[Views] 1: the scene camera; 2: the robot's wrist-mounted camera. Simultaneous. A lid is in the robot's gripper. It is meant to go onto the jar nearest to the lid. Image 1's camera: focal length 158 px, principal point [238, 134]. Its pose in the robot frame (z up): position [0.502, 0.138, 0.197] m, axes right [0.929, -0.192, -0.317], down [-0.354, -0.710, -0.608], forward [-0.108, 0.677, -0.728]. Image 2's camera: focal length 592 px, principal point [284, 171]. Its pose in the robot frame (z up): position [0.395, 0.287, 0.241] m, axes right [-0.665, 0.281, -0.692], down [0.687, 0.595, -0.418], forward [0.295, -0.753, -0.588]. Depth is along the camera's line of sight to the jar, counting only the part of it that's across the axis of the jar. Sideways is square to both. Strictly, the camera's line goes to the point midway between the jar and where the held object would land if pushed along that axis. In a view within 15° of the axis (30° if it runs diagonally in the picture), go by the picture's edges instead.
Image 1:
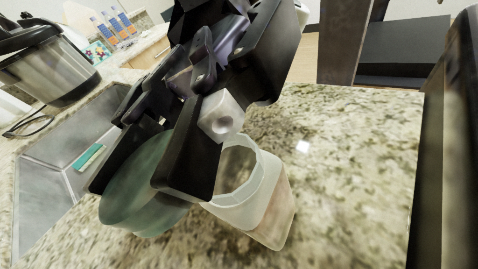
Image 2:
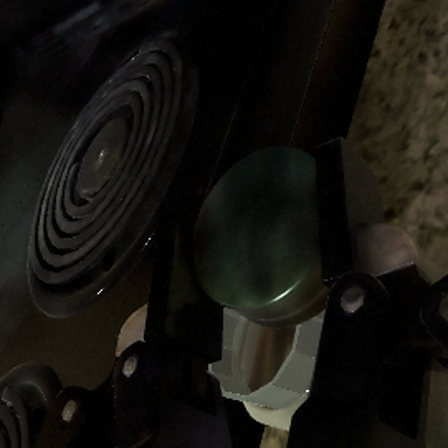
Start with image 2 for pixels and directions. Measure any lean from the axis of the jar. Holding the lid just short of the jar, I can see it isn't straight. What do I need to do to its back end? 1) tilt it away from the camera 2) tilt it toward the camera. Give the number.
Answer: 1
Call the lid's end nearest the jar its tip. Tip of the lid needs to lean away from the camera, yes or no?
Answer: No
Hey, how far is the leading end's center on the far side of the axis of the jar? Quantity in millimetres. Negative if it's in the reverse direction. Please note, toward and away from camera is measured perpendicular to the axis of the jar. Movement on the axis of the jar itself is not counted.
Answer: -9
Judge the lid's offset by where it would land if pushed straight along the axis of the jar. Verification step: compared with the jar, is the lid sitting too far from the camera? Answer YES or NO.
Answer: NO
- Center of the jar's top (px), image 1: [223, 160]
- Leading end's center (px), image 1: [170, 183]
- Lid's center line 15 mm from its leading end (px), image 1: [144, 167]
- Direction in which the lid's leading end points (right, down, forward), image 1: [0.47, 0.64, 0.60]
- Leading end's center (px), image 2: [289, 244]
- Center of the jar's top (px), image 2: [251, 328]
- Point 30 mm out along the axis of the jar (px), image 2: [164, 297]
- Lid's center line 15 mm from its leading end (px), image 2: [257, 224]
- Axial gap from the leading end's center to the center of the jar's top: 6 mm
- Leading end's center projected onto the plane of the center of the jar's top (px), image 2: [305, 252]
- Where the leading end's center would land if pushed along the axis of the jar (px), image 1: [178, 188]
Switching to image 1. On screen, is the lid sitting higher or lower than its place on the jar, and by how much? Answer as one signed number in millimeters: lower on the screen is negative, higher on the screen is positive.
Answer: -24 mm
